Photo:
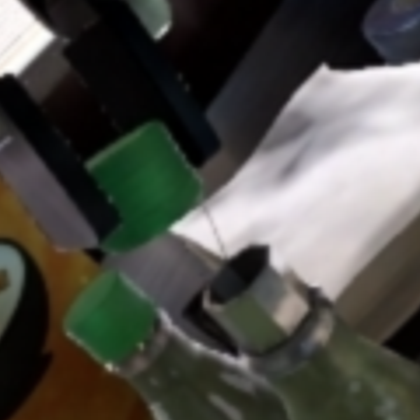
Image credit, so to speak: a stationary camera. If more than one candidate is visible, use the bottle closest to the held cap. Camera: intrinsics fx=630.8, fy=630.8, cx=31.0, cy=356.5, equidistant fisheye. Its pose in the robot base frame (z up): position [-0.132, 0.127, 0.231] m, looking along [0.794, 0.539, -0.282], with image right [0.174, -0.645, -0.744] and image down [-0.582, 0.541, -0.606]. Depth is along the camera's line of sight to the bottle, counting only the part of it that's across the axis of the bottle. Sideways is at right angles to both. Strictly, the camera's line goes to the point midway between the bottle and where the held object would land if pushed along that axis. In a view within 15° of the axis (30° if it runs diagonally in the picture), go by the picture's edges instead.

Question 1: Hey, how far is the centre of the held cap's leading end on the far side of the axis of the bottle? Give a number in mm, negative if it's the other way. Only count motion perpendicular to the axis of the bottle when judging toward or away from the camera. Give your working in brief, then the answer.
Leading end at [156, 222], bottle at [236, 275]
Gap along the axis ≈ 21.4 mm
Pushed straight on, it lands at [221, 288]
Its miss has a component of 1.3 px away from the camera
Scale that way ≈ 1.91 px/mm
Offset = 1.3 / 1.91 = 0.7 mm
=> 0.7

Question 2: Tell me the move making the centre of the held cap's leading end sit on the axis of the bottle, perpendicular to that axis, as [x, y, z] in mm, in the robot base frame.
[0.5, -4.3, 0.0]

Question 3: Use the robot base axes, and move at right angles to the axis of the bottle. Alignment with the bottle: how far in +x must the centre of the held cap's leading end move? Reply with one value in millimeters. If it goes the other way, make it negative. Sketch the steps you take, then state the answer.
Move down in the image ≈ -4.2 mm, along [-0.27, 0.96, 0.00]
Move away from the camera ≈ -0.7 mm, along [0.96, 0.27, 0.00]
x: -4.2 × -0.27 + -0.7 × 0.96 = 0.5 mm
=> 0.5

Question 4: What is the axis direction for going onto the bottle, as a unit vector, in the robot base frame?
[0.00, 0.00, -1.00]

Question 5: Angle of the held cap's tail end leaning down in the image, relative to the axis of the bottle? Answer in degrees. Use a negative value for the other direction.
-12

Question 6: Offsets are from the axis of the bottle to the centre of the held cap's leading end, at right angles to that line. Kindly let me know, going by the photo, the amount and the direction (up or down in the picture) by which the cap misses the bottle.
Down, 4.2 mm

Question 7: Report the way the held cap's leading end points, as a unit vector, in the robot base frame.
[-0.13, 0.18, -0.98]
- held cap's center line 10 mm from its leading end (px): [130, 183]
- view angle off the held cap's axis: 78°
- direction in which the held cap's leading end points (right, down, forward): [0.59, 0.76, 0.27]
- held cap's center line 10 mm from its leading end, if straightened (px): [122, 190]
